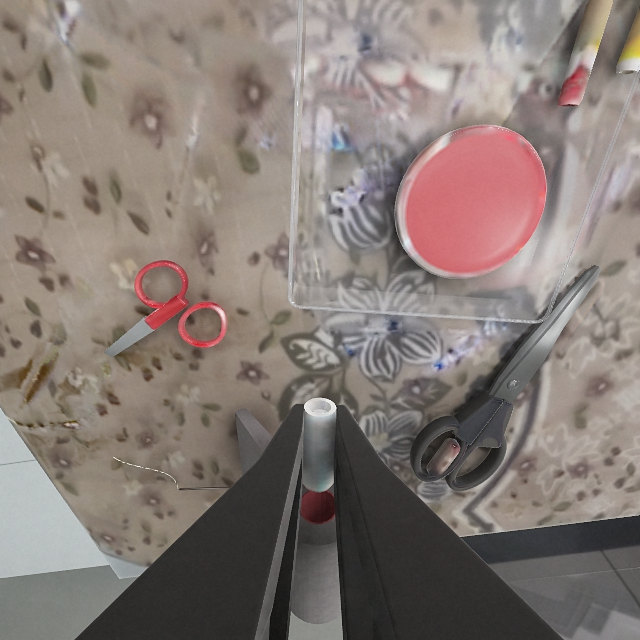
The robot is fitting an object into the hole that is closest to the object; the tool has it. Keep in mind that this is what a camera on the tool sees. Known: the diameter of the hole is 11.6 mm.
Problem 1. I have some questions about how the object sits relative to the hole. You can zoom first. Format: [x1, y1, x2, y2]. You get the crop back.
[170, 340, 380, 550]
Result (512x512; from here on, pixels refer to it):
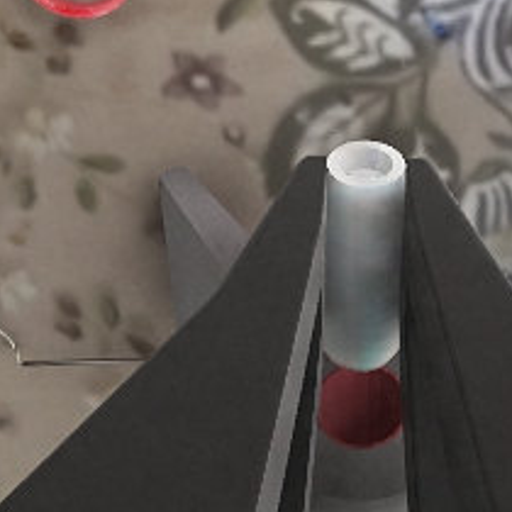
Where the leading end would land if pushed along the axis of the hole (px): (359, 377)
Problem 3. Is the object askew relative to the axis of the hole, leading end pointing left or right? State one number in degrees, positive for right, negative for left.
-1
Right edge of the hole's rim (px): (406, 403)
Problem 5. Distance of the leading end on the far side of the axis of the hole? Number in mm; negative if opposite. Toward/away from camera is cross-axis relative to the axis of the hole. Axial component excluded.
+3.9
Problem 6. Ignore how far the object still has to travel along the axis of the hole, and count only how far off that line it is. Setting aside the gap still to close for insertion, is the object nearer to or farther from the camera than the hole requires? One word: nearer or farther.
farther
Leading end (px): (359, 343)
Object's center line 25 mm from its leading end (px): (365, 185)
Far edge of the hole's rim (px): (361, 364)
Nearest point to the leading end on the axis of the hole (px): (361, 368)
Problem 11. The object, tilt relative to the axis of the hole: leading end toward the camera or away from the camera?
Toward
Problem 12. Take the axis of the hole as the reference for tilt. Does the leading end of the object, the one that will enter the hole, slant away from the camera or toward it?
toward
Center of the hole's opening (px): (361, 403)
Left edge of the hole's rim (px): (316, 403)
